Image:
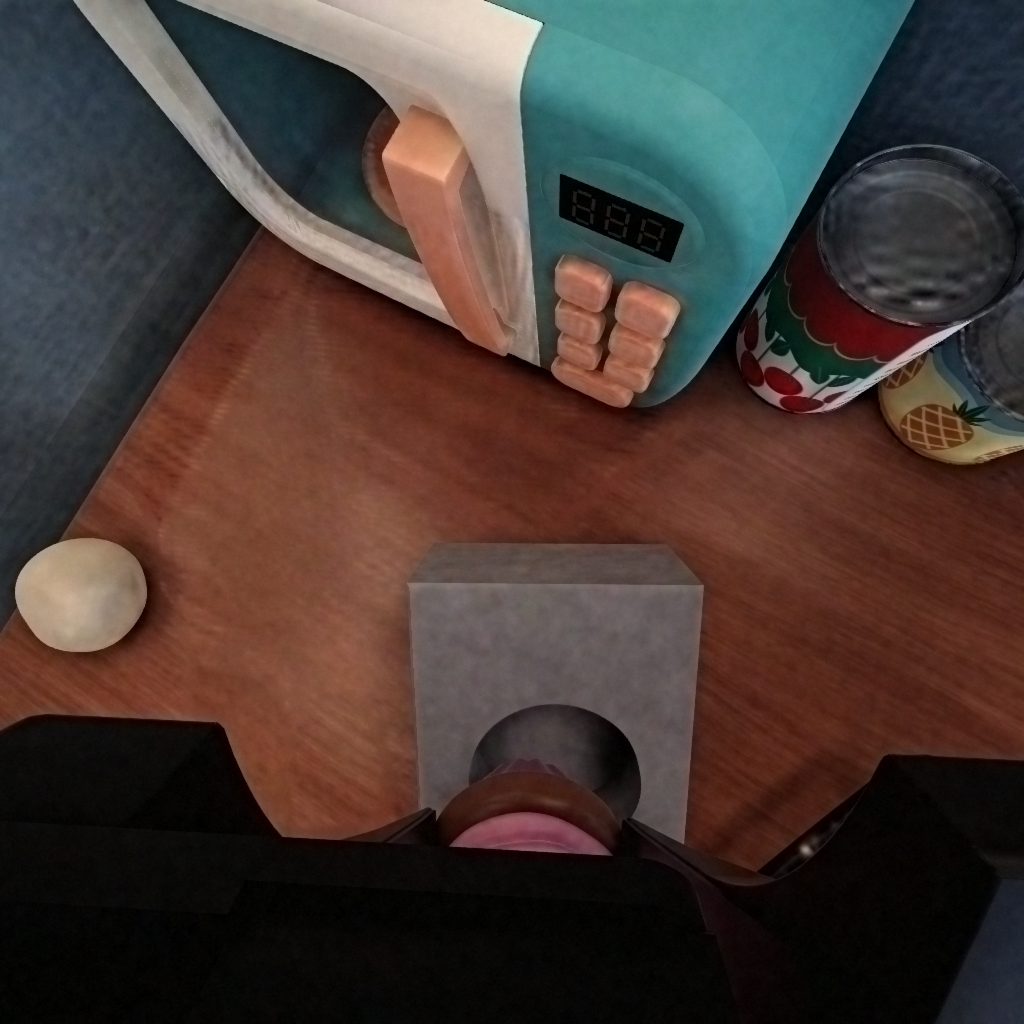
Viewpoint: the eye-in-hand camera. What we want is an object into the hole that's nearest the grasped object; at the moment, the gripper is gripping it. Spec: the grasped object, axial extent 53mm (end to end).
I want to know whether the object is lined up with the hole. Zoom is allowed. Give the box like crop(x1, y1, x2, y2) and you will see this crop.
crop(300, 580, 650, 930)
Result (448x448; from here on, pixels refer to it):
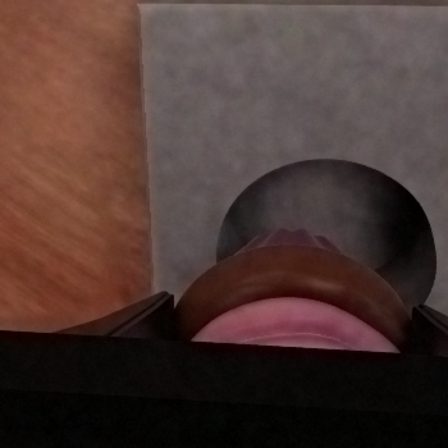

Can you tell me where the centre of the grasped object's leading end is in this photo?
(291, 274)

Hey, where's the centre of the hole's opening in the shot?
(326, 258)

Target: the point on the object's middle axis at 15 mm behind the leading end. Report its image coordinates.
(291, 327)

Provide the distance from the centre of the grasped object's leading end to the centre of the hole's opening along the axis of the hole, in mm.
6 mm

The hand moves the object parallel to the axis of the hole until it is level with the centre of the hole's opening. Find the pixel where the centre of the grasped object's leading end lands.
(291, 257)

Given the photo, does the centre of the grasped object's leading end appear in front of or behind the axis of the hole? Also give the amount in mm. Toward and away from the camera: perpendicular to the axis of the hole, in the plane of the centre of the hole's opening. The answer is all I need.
0 mm

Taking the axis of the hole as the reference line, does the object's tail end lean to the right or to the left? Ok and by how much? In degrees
right, 1°

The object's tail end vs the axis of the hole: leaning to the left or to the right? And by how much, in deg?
right, 1°
